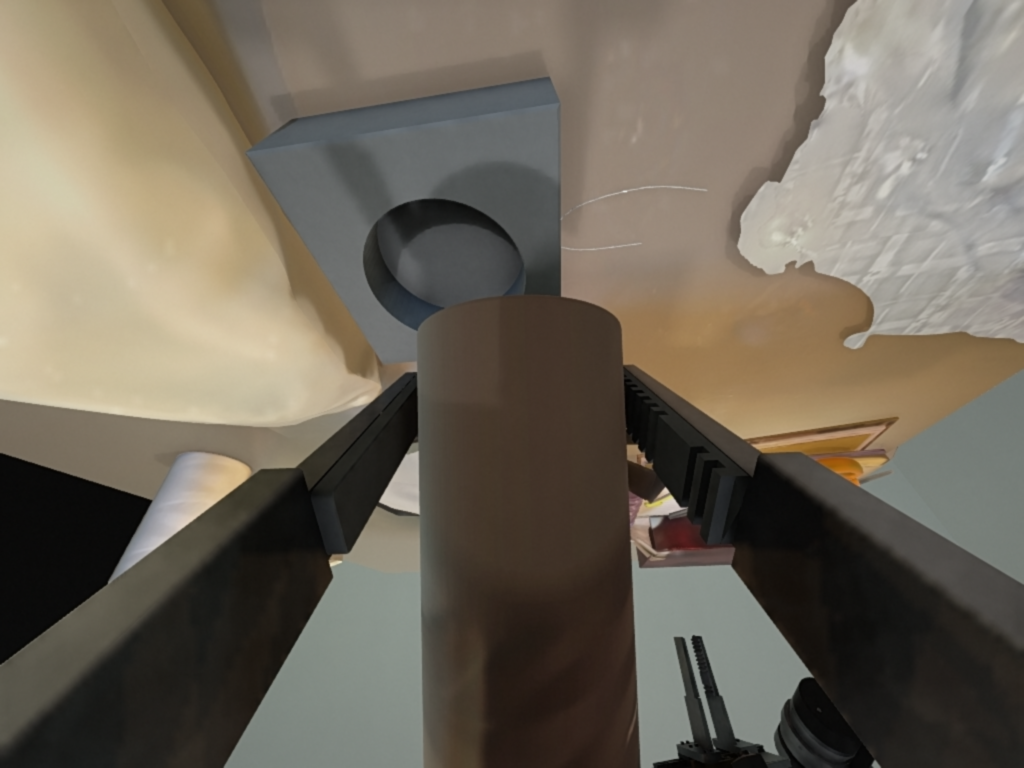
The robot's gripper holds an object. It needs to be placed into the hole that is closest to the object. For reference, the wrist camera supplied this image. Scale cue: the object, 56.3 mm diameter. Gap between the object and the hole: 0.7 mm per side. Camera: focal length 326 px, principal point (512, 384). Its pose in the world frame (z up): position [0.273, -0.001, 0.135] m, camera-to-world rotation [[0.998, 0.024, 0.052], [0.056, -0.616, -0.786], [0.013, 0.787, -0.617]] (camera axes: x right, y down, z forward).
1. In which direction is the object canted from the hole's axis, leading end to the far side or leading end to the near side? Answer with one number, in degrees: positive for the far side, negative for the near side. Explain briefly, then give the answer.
If it were straight, the object would be seen about 44° from end-on
It's seen about 71° from end-on
Its back end leans 71 - 44 = 27° to the far side, so its leading end points to the near side
Answer: -27
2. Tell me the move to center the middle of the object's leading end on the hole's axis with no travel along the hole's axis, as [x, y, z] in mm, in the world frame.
[-24.9, -7.0, 0.0]
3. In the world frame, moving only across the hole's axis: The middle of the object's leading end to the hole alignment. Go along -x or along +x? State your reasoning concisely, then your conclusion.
Move right ≈ -24.2 mm, along [1.00, -0.09, 0.00]
Move to the far side ≈ 9.1 mm, along [-0.09, -1.00, 0.00]
x: -24.2 × 1.0 + 9.1 × -0.09 = -25.0 mm
Answer: -x
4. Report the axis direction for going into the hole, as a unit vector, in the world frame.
[0.00, 0.00, -1.00]
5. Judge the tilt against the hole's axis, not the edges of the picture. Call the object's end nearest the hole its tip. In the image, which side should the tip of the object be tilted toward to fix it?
Right
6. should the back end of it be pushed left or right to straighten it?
left
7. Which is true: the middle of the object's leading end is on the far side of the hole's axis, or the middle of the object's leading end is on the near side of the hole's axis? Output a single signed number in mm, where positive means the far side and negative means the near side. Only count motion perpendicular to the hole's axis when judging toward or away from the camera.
-9.1
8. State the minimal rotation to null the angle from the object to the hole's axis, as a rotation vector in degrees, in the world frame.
[-27, -2, 0]
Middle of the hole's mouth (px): (446, 282)
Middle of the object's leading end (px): (518, 336)
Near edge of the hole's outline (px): (445, 199)
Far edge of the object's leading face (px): (503, 360)
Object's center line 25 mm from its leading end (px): (521, 423)
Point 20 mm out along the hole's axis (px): (440, 318)
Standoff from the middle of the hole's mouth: 34.5 mm
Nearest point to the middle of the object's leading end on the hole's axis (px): (434, 350)
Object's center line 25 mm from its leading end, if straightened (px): (521, 408)
